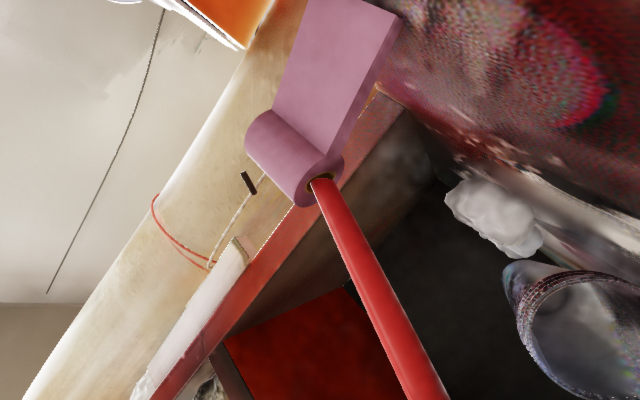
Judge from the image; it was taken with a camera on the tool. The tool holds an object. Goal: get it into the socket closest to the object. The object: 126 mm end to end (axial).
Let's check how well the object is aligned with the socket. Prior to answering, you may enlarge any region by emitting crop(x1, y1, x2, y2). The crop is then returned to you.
crop(290, 130, 440, 280)
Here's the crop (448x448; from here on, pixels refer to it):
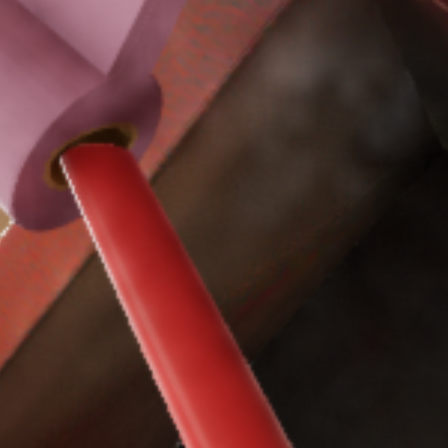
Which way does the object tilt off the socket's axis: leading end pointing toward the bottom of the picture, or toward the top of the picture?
up
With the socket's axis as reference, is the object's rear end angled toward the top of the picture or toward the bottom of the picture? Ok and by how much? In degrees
down, 17.0°
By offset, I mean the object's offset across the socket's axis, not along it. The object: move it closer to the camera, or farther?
Farther
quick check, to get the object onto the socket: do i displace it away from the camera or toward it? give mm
away from the camera, 3.6 mm
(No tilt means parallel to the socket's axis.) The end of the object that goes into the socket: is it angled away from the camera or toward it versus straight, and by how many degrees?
Away from the camera, 6.3°
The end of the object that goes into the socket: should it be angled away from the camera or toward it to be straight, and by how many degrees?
Toward the camera, 6.3°
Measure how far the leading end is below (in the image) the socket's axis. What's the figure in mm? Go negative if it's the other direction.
-0.5
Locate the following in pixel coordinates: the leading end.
(93, 154)
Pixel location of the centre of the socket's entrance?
(91, 156)
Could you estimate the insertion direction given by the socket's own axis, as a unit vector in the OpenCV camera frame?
[-0.65, -0.63, 0.42]
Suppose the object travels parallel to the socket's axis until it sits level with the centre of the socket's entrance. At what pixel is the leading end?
(85, 147)
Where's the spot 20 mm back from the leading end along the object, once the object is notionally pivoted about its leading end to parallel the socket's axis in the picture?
(178, 234)
